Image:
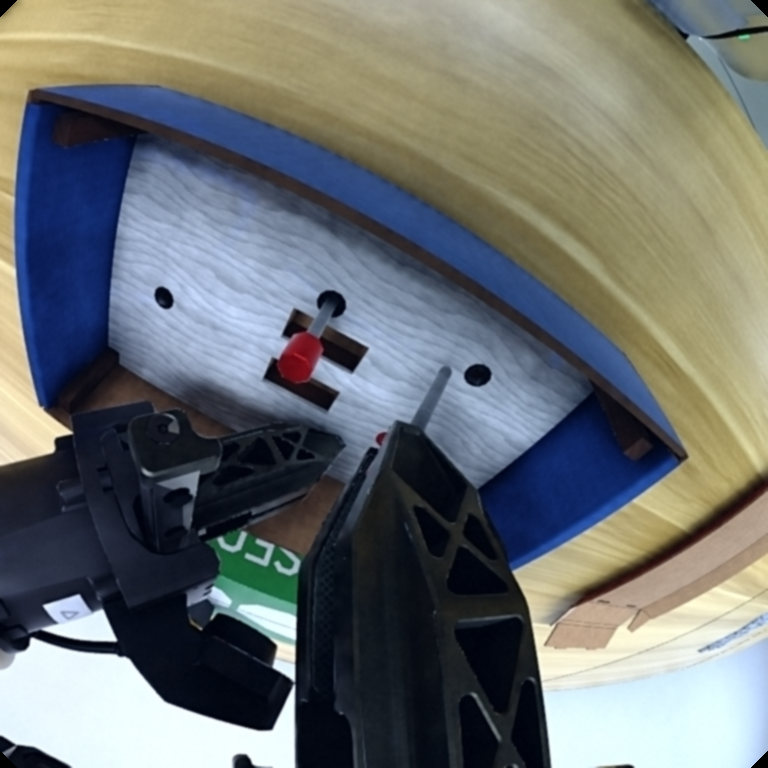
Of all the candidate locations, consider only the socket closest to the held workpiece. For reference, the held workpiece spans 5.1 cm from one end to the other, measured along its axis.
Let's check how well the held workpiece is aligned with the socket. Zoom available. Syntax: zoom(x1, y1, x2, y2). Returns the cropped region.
zoom(340, 270, 530, 460)
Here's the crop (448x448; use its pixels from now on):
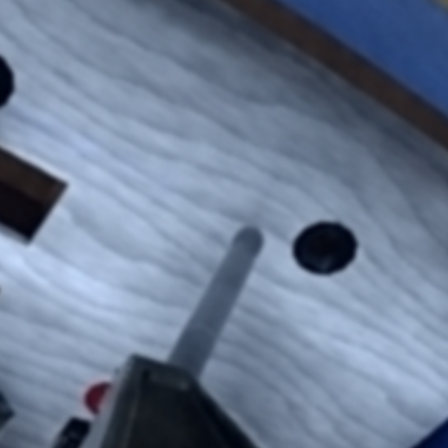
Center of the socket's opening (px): [325, 248]
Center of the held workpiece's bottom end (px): [254, 230]
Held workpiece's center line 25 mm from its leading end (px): [200, 336]
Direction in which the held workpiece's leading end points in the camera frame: [0.37, -0.49, 0.79]
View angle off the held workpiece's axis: 30°
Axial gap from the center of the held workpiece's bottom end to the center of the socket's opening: 14.4 mm
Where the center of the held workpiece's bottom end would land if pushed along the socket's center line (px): [251, 174]

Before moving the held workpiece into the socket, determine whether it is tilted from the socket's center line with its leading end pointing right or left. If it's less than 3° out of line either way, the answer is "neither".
Right

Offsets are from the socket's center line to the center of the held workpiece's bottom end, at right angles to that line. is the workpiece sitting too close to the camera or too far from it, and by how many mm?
too close to the camera, 14.5 mm

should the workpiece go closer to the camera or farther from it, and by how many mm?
farther from the camera, 14.5 mm

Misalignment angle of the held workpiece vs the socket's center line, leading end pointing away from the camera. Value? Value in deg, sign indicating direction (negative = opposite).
8

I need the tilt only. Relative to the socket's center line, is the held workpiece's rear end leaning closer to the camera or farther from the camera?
Closer
